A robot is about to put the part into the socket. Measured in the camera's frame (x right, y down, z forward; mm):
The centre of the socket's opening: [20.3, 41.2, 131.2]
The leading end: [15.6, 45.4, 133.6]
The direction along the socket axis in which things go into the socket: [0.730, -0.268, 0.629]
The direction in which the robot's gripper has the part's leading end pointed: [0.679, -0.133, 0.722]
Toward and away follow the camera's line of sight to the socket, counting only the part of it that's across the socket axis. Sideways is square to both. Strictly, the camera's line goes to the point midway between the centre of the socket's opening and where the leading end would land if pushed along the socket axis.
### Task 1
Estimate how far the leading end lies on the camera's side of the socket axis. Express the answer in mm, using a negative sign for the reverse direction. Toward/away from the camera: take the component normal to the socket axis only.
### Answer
-6.1
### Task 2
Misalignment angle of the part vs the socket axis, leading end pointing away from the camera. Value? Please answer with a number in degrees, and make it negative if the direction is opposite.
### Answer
9.5
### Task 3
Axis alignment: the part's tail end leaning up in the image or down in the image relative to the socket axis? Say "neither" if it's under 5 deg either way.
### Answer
neither
